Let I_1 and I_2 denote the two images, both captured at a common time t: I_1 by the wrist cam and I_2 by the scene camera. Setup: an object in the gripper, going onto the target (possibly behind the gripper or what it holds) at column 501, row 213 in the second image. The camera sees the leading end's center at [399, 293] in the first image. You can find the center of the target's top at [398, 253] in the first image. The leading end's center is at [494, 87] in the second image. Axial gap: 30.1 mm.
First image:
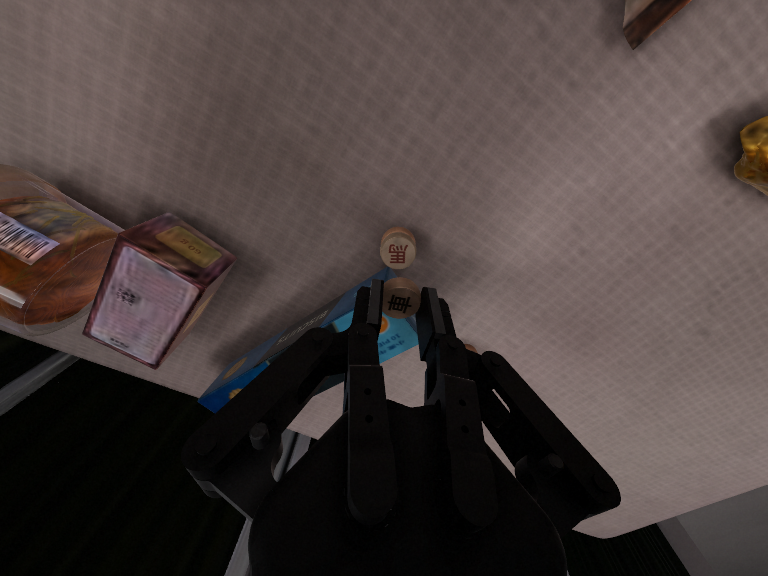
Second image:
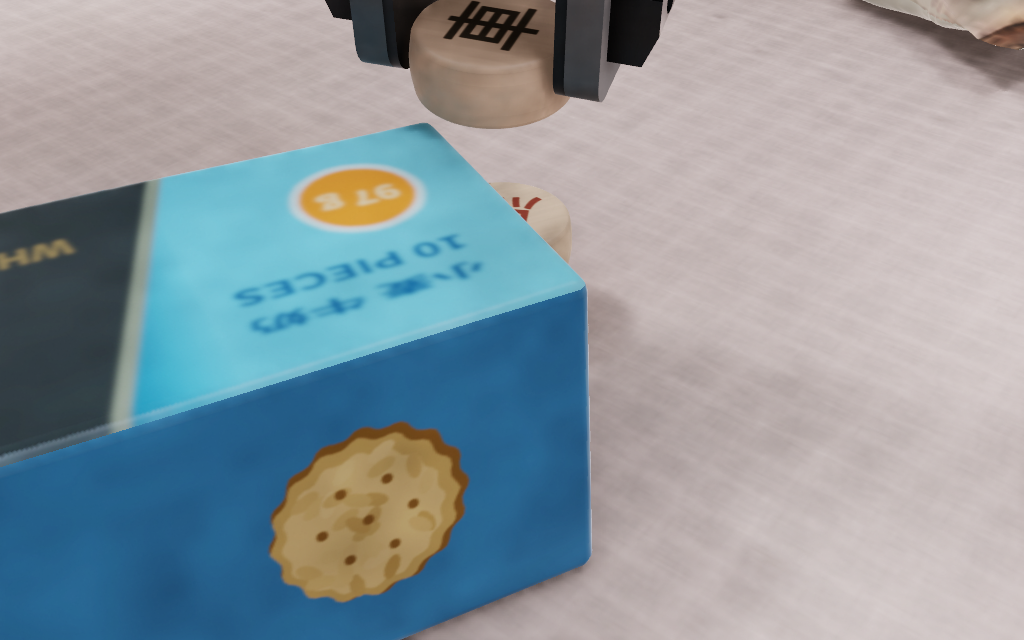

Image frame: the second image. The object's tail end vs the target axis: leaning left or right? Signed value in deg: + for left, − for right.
1

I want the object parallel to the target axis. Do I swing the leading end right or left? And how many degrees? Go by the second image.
left, 1°

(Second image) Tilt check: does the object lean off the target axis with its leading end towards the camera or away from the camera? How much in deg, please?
away, 6°

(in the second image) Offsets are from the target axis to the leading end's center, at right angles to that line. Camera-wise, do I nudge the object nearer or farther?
farther

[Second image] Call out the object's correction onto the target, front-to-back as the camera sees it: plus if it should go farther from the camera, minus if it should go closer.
+12.8 mm

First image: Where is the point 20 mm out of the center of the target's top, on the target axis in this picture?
[398, 266]

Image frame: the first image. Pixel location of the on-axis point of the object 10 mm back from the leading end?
[399, 303]

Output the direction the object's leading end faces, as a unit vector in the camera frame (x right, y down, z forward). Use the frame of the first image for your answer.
[0.03, -0.60, 0.80]

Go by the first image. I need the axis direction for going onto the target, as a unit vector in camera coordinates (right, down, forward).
[0.03, -0.50, 0.86]

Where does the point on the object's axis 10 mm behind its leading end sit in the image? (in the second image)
[493, 28]

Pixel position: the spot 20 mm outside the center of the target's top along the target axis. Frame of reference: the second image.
[502, 110]

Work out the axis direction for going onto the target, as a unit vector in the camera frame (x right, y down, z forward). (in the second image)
[-0.01, 0.80, 0.59]

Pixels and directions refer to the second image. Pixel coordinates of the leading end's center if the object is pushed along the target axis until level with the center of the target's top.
[494, 253]

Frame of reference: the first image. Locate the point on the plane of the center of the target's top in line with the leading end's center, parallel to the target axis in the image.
[398, 270]
